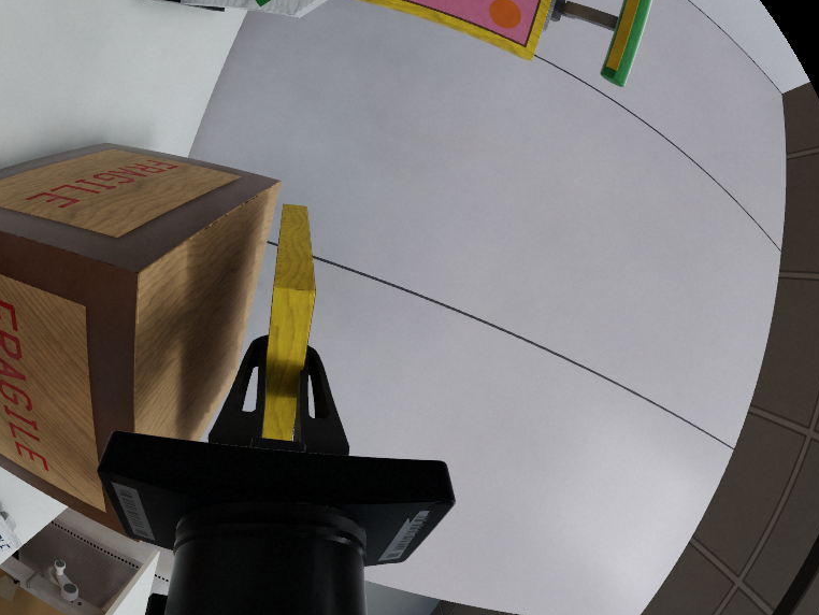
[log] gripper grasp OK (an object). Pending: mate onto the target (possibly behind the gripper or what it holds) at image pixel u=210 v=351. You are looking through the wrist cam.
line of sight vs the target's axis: 77°
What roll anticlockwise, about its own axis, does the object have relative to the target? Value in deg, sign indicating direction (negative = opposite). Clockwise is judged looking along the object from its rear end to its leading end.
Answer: -1
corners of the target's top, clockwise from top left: (140, 273), (282, 180), (235, 378), (140, 544)
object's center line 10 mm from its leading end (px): (282, 369)
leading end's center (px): (266, 367)
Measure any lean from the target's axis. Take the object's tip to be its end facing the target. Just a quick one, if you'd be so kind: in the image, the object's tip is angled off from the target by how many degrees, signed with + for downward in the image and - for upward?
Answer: +14°
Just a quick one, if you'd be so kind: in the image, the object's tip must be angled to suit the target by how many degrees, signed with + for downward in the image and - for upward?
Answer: -14°
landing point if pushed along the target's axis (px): (204, 345)
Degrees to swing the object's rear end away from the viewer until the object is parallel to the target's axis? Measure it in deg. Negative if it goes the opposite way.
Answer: -5
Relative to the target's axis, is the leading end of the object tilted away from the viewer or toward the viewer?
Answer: toward
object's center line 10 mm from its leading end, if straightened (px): (281, 373)
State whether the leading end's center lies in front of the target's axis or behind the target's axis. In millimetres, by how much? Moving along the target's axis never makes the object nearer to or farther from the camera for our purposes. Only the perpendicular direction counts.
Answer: Can't tell exactly from this view: somewhere between 29.0 mm in front and 15.0 mm in front. A closer look or another angle would help.
